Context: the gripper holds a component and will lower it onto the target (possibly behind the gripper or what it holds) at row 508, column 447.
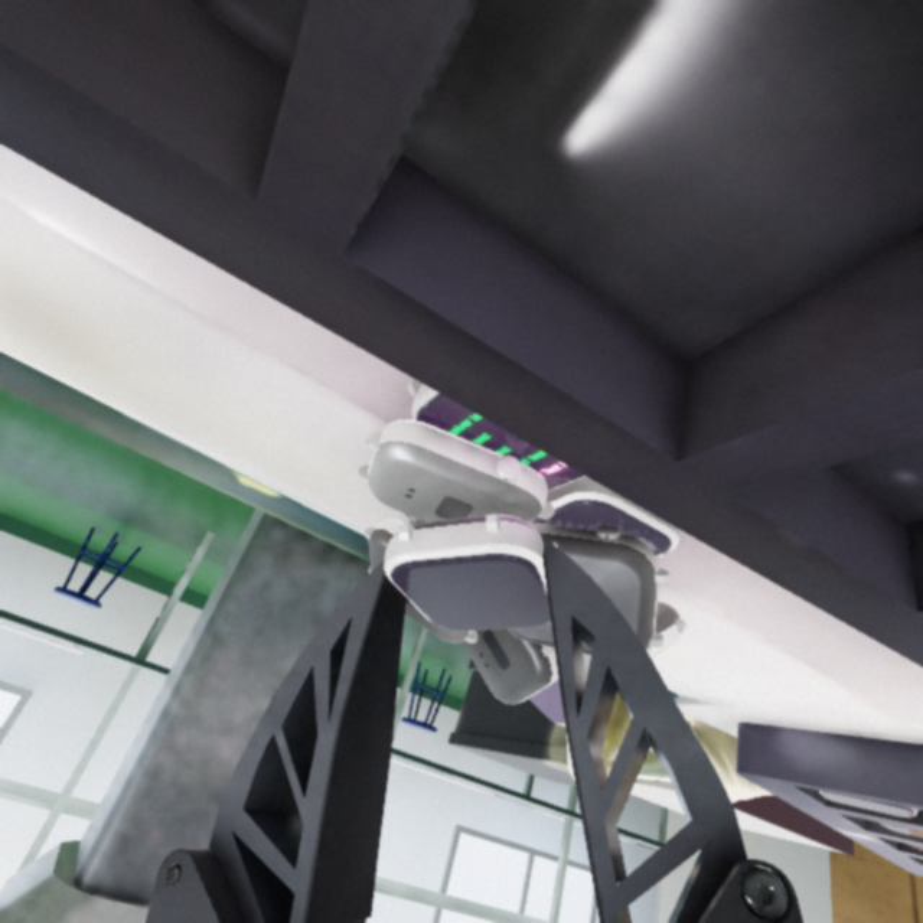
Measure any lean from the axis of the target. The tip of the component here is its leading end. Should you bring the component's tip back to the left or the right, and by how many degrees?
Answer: The right, 12°
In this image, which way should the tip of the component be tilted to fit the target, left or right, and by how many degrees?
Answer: Right, 12 degrees
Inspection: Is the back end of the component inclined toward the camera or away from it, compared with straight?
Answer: The back end is inclined 7° toward the camera.
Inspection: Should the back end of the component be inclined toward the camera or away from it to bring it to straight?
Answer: The back end should be inclined 7° away from the camera.
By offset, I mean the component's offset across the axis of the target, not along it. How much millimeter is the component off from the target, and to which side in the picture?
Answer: 11.2 mm to the right
